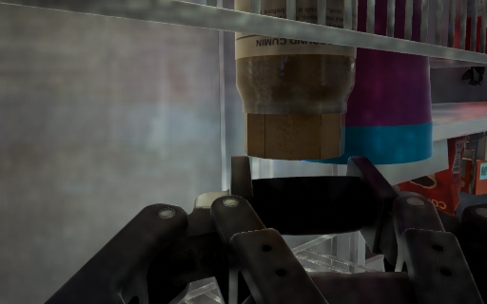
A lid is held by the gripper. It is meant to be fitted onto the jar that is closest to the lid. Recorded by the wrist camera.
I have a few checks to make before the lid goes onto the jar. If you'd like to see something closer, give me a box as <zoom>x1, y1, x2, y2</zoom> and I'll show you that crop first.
<zoom>210, 70, 400, 260</zoom>
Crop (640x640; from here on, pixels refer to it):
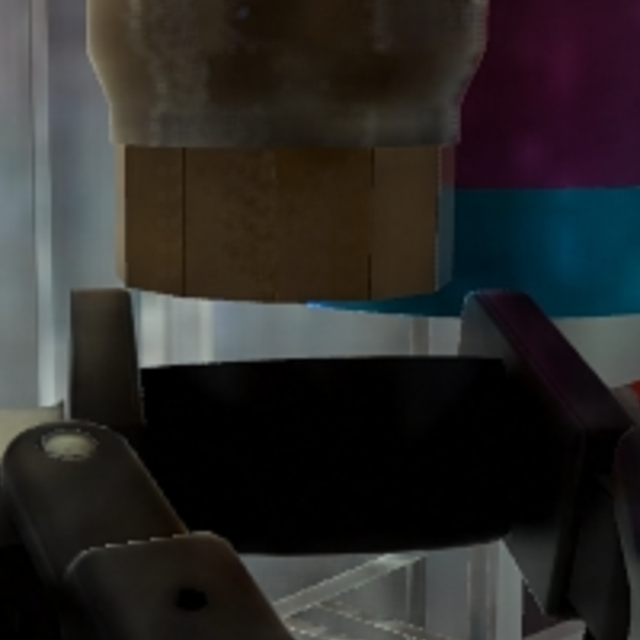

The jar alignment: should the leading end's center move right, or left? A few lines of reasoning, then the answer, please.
Leading end at [307, 366], jar at [282, 279]
Gap along the axis ≈ 10.1 mm
Pushed straight on, it lands at [309, 279]
Its miss has a component of 26.4 px right
Scale that way ≈ 8.83 px/mm
Offset = 26.4 / 8.83 = 3.0 mm
Answer: Left

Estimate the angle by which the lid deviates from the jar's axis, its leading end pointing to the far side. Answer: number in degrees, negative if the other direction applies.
+15
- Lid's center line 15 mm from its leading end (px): [313, 498]
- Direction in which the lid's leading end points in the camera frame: [-0.03, -0.99, 0.11]
